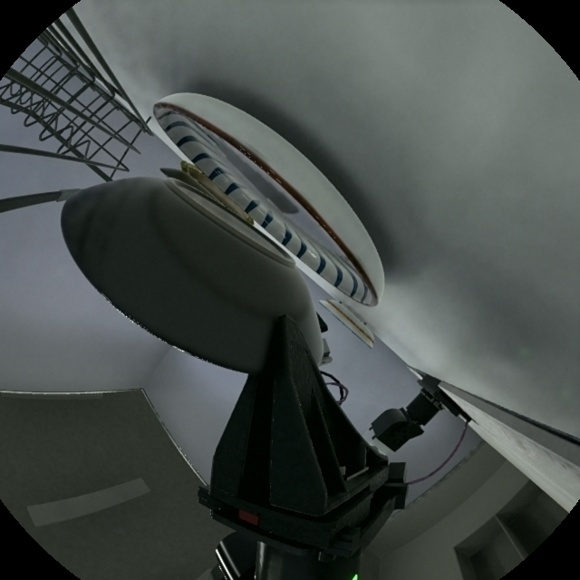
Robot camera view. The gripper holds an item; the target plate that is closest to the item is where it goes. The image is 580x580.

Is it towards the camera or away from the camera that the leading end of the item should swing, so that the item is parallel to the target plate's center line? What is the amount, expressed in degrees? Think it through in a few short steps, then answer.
If it were straight, the item would be seen about 89° from end-on
It's seen about 94° from end-on
Its back end leans 94 - 89 = 5° away from the camera, so its leading end points towards the camera
Final answer: Away, 5°
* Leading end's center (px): [234, 217]
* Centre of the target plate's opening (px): [259, 211]
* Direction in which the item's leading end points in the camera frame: [0.59, -0.78, -0.18]
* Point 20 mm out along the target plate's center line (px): [240, 232]
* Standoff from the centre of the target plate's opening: 15.2 mm
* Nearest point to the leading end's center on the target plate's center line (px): [244, 227]
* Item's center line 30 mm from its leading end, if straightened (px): [205, 251]
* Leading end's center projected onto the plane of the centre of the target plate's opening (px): [249, 201]
